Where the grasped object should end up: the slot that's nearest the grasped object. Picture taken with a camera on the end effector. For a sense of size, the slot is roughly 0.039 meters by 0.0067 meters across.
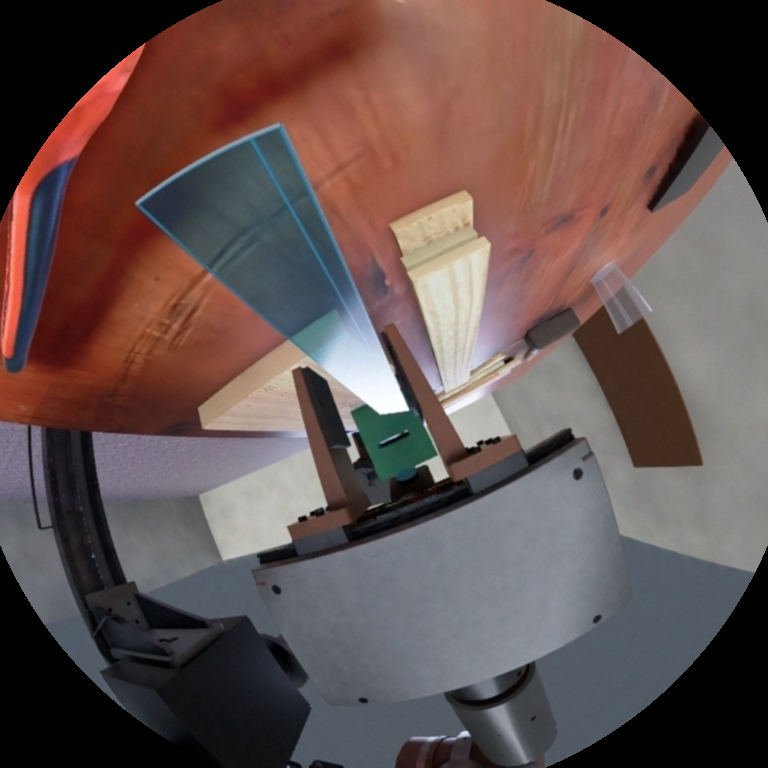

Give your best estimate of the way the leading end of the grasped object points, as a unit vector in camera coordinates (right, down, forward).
[0.14, 0.22, 0.96]
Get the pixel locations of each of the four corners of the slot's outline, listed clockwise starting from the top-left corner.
(377, 443), (407, 429), (409, 434), (379, 449)
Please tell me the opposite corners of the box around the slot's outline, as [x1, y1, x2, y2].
[377, 429, 409, 449]
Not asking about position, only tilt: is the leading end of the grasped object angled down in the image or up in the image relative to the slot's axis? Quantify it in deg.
0.1 deg down
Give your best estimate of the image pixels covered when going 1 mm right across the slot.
0.9
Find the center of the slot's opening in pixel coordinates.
(393, 439)
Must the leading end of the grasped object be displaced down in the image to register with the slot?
Yes
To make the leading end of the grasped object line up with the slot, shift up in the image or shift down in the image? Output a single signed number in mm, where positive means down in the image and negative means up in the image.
+32.0
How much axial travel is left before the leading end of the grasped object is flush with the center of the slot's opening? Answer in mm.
Can't tell exactly from nearly end-on: probably 0 to 19 mm. A look from the side would settle it.
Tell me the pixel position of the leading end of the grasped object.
(394, 411)
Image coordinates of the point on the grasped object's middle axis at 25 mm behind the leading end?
(392, 408)
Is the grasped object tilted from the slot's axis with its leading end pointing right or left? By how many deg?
0.6 deg left
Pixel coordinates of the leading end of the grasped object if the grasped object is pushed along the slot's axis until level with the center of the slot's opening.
(394, 412)
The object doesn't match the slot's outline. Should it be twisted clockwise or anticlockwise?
anticlockwise
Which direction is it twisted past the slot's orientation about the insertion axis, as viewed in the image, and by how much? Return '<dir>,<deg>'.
clockwise,17.6
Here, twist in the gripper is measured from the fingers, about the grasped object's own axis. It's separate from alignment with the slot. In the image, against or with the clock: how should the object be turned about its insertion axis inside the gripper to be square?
against the clock
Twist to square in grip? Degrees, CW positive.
-16.0°
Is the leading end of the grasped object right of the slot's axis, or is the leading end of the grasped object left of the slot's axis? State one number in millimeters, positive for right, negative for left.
+1.7
